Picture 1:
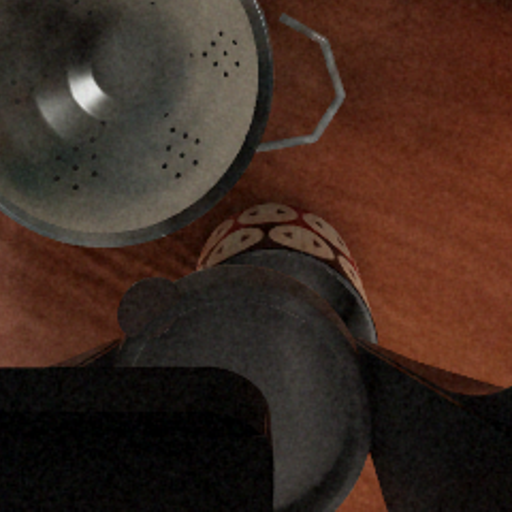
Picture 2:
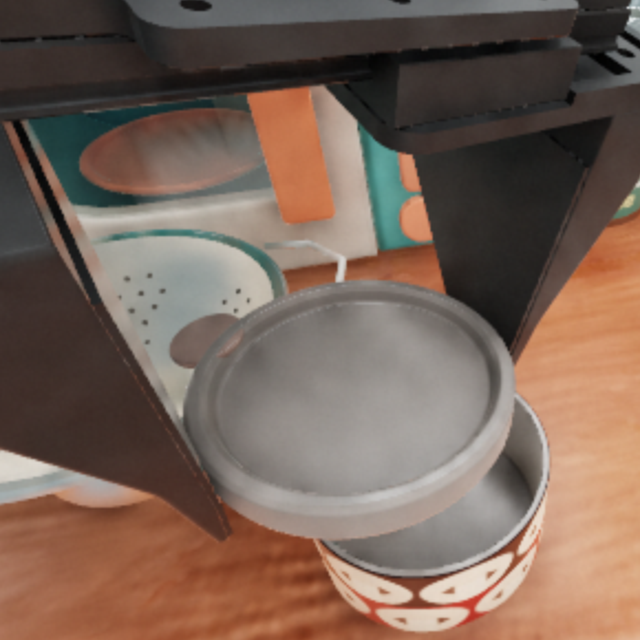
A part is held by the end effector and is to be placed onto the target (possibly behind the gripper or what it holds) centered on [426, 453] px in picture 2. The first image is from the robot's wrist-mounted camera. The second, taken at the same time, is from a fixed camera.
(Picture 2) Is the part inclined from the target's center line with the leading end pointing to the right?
no

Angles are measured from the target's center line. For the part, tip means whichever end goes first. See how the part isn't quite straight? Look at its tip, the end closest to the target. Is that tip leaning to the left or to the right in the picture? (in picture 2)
Left

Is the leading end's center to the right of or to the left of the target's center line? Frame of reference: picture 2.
left

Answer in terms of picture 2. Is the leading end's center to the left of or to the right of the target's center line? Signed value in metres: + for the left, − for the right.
0.0123
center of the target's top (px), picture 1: [277, 347]
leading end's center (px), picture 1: [238, 386]
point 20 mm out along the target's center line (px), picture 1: [277, 405]
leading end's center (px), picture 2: [362, 399]
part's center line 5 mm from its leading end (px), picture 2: [360, 384]
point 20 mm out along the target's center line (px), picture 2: [419, 401]
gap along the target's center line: 0.0224 m
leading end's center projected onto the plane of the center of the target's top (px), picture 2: [376, 458]
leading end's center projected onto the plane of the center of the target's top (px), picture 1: [243, 324]
